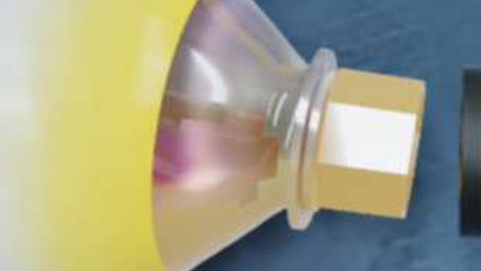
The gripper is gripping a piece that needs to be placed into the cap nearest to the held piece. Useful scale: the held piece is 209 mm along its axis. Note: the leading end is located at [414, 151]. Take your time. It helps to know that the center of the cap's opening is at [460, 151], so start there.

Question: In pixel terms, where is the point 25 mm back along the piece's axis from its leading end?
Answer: [258, 130]

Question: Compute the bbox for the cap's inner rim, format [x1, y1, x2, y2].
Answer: [458, 75, 461, 227]

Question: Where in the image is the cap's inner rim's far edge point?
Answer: [459, 151]

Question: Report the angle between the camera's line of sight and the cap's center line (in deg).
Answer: 90

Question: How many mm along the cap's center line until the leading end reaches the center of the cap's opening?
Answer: 7.5 mm

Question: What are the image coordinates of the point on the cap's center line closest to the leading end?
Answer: [414, 151]

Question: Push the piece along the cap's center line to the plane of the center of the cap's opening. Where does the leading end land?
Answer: [460, 151]

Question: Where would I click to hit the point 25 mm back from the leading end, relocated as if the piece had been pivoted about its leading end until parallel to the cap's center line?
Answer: [256, 149]

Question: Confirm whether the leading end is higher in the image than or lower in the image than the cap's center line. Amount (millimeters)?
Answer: 0.0 mm

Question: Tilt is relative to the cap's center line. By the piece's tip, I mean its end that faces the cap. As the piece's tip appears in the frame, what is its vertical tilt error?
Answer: Tip tilted down

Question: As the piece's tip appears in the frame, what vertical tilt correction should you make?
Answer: Tip tilted up

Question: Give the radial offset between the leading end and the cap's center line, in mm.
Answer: 0.2
